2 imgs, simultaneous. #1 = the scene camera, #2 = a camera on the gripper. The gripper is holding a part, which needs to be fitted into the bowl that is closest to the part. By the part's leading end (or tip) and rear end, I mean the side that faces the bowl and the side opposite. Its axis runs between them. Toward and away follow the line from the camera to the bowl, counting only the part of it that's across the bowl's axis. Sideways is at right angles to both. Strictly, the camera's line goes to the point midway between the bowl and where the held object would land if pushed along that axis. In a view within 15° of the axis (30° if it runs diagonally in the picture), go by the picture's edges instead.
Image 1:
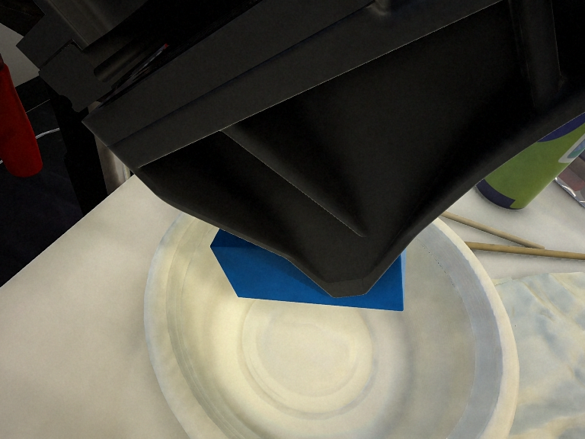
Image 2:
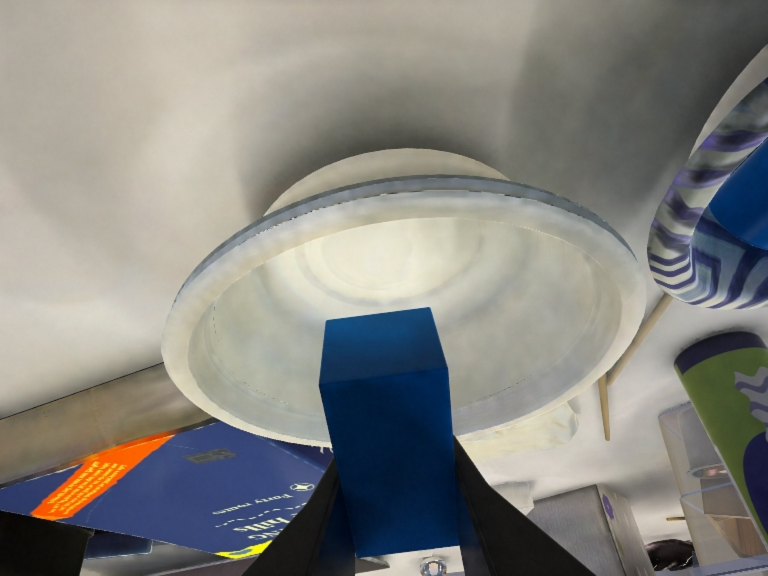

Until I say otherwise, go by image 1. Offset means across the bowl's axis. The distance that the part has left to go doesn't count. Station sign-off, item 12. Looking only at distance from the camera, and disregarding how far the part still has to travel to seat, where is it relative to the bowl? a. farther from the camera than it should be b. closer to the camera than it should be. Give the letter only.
b
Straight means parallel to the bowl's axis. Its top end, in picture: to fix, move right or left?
right
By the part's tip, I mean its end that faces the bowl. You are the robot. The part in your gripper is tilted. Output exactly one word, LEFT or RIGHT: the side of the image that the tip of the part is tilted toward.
RIGHT
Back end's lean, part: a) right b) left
b
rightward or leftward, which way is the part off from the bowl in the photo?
leftward
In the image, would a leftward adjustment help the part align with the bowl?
No
